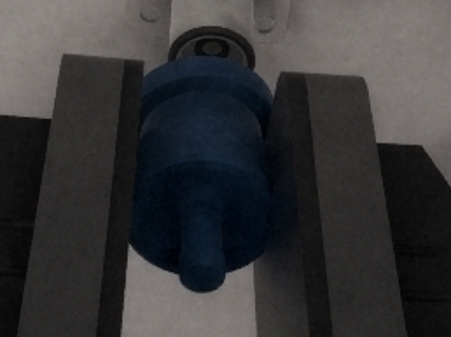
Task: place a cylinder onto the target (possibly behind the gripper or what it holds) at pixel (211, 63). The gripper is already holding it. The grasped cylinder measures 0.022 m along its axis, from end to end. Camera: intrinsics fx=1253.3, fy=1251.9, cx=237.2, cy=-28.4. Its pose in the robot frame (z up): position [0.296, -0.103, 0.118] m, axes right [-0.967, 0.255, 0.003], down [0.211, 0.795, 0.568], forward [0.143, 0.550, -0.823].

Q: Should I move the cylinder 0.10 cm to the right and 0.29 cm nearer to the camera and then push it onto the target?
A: Not yet. Swing the cylinder's rear end 6 degrees further from the camera, pivoting on its leading end. Then make that move, and slide it straight on.

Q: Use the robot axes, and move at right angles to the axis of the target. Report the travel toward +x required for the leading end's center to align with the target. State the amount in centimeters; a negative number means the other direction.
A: -0.18

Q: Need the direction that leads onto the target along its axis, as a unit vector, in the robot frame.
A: [0.00, 0.00, -1.00]

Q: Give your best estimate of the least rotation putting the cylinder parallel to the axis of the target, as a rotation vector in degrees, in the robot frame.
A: [-5, 3, 0]

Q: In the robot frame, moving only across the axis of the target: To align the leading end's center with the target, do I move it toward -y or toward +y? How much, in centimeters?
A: -y, 0.25 cm

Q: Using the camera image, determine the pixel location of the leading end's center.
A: (200, 114)

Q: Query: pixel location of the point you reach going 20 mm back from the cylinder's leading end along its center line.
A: (202, 259)

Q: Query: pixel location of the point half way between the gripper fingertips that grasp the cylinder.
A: (201, 200)

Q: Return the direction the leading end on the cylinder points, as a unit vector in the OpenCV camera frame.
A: [-0.04, -0.48, 0.88]

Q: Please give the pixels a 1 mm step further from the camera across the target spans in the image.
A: 8.1

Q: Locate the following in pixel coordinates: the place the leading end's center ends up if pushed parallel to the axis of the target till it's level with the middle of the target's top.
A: (201, 86)

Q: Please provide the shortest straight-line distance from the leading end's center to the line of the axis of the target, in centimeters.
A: 0.31 cm
